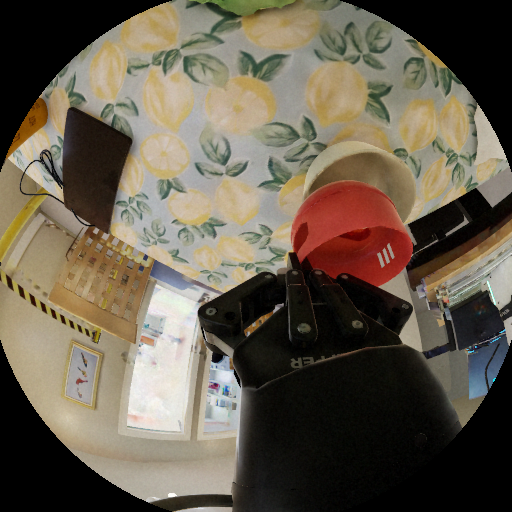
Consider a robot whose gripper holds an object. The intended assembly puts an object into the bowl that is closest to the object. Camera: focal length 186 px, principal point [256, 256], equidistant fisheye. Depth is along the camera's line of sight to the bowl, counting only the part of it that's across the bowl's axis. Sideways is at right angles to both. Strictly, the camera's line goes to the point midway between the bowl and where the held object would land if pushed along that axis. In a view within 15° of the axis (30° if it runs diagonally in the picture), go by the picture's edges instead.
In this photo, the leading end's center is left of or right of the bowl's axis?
left

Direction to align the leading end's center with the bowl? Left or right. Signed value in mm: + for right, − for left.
29.4

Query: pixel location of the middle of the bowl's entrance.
[363, 209]

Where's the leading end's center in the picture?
[341, 219]

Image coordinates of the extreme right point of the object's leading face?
[382, 201]

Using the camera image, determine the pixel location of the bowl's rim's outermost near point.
[342, 158]

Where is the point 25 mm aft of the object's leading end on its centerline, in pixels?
[346, 235]

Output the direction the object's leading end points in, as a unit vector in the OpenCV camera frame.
[0.06, -0.81, 0.58]

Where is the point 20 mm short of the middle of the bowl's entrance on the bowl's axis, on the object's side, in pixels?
[369, 221]

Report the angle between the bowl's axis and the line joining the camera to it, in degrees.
45.6 degrees

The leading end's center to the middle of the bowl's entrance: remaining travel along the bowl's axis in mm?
2.0 mm

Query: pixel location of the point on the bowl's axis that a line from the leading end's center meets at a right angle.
[364, 210]

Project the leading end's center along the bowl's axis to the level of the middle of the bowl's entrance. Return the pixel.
[340, 218]
